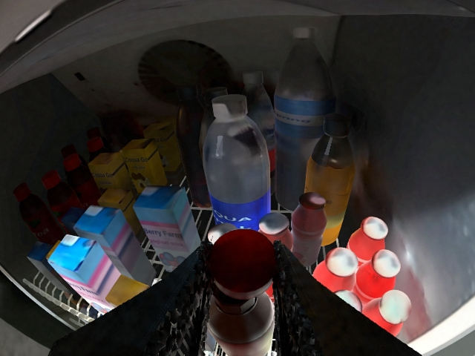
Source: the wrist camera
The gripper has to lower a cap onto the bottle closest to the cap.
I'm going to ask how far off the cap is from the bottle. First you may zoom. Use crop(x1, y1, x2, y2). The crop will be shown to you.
crop(190, 190, 320, 320)
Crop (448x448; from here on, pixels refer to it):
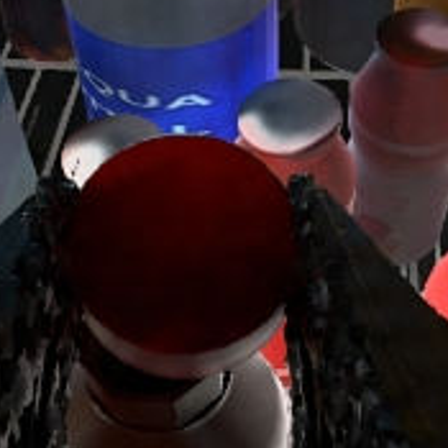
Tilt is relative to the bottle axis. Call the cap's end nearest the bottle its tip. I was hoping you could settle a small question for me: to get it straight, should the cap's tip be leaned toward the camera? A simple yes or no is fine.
Yes
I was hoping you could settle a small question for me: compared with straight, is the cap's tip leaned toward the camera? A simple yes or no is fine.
No
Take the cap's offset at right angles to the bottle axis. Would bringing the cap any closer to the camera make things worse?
Yes
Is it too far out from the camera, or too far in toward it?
Too far in toward the camera, 3.2 mm.
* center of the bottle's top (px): (150, 337)
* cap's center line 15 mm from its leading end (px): (182, 239)
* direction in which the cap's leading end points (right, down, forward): [0.04, 0.61, 0.79]
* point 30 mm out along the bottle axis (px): (127, 236)
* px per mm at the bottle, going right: 6.1
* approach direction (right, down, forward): [0.09, 0.82, 0.56]
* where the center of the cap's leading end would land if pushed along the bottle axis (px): (195, 347)
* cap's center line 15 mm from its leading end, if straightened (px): (176, 205)
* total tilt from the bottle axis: 19°
